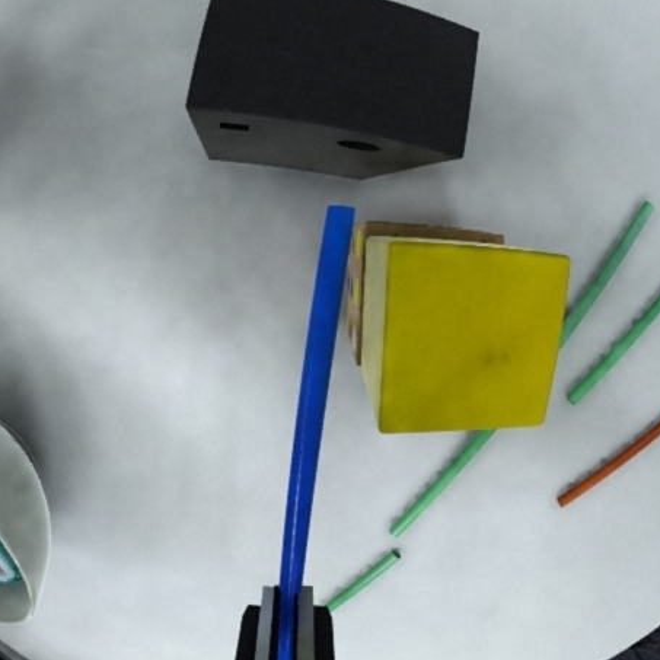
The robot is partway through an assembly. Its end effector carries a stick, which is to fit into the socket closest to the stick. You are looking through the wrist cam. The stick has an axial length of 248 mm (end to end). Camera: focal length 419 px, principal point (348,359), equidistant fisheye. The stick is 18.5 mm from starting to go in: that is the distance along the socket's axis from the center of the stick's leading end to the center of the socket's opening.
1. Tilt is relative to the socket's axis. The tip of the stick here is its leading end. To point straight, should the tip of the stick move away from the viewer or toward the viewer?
toward

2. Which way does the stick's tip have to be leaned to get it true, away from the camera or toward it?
Toward

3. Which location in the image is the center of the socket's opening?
(359,146)

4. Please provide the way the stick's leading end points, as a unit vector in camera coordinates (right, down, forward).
[0.14, -0.98, -0.16]

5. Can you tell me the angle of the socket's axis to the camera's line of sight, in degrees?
78

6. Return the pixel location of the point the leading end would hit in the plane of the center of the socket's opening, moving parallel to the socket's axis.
(351,143)

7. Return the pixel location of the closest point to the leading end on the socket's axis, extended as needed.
(349,208)
